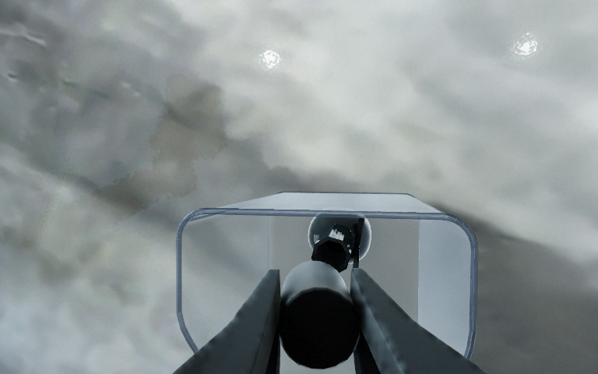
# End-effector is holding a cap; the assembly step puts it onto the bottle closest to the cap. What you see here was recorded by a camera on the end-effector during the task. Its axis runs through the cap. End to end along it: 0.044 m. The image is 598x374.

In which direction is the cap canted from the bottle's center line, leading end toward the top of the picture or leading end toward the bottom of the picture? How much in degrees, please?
Down, 5 degrees
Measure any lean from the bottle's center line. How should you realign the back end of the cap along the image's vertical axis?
Tilt it down
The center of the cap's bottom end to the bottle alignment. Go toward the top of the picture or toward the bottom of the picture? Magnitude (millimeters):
Up, 5.5 mm
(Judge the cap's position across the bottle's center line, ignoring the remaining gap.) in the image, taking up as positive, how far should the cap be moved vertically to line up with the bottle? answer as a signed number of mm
+5.5 mm
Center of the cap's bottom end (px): (313, 291)
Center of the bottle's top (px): (330, 256)
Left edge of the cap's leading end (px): (282, 291)
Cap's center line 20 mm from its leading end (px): (315, 305)
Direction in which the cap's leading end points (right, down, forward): [0.01, 0.06, 1.00]
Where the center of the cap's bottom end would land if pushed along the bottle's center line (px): (324, 269)
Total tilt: 10 degrees
